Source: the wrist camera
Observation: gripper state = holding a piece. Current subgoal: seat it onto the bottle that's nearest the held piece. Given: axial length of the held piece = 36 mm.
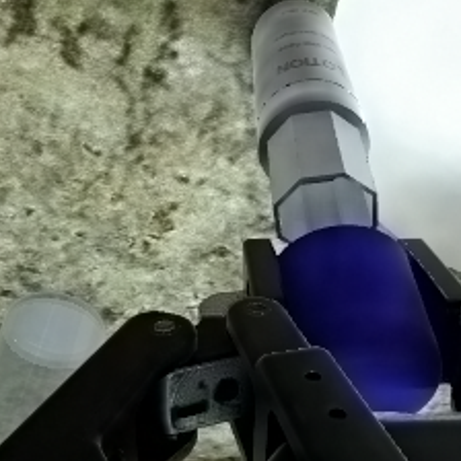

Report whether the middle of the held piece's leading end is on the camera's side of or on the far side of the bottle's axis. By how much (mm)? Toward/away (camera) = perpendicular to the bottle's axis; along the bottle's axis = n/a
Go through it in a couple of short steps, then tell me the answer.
Leading end at (338, 279), bottle at (325, 217)
Gap along the axis ≈ 19.5 mm
Pushed straight on, it lands at (328, 229)
Its miss has a component of 12.8 px away from the camera
Scale that way ≈ 2.7 px/mm
Offset = 12.8 / 2.7 = 4.7 mm
Answer: 4.7 mm to the far side
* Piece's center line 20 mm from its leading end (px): (352, 339)
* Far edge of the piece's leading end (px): (347, 324)
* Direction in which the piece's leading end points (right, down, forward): [-0.01, -0.62, 0.78]
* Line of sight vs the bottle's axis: 40°
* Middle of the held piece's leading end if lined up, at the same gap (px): (335, 266)
